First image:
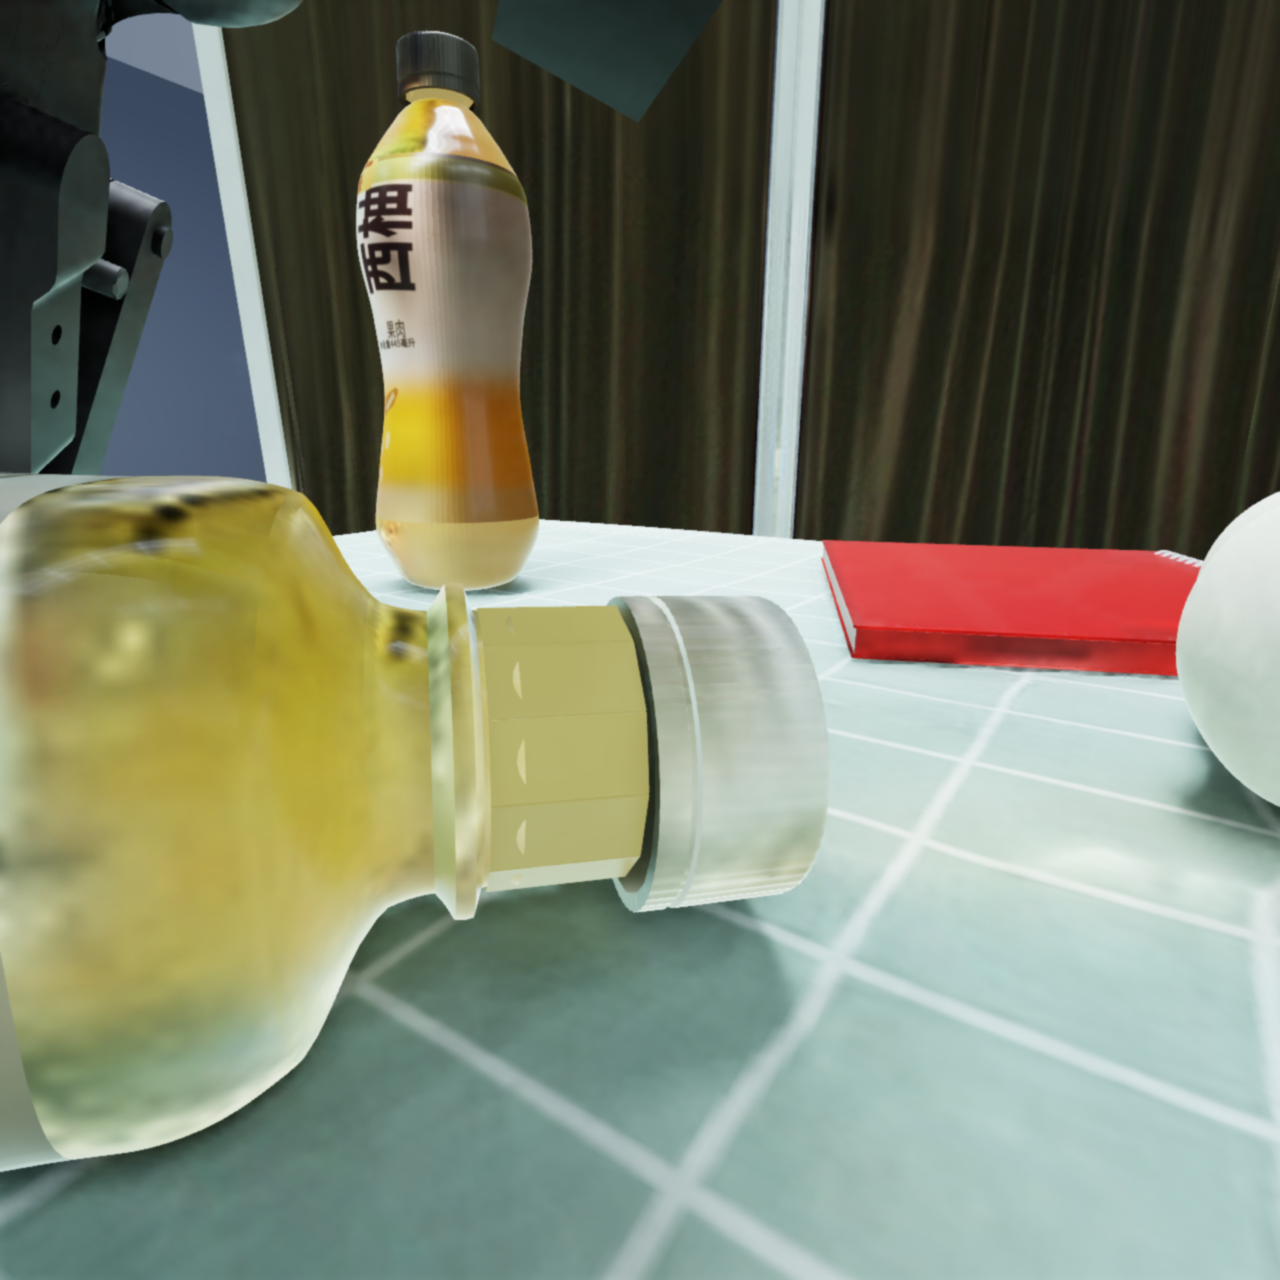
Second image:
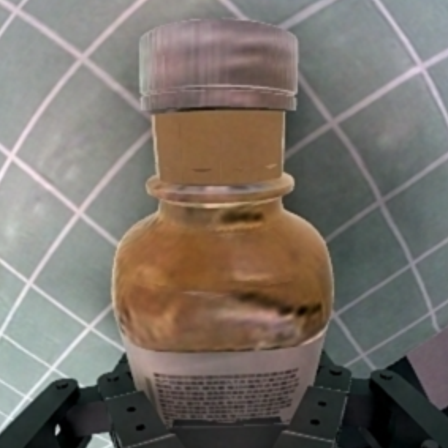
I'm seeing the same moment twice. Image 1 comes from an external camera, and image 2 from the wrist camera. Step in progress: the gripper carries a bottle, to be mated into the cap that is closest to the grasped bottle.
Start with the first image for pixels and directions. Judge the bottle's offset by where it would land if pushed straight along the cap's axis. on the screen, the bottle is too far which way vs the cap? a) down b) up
b
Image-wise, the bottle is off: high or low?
High
